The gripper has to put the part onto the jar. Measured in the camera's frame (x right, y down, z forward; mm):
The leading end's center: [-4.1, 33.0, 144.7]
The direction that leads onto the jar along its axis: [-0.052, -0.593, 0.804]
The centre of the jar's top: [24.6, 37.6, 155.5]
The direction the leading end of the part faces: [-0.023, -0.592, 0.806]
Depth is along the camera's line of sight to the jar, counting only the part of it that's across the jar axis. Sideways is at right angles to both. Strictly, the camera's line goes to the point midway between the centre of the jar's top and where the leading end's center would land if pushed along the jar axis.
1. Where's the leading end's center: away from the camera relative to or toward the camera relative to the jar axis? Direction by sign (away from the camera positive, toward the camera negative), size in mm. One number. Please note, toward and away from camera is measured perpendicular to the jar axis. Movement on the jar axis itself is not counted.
-13.8

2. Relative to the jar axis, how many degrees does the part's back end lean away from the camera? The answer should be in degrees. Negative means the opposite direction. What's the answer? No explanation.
0

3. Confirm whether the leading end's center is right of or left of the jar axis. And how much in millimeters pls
Left, 27.4 mm
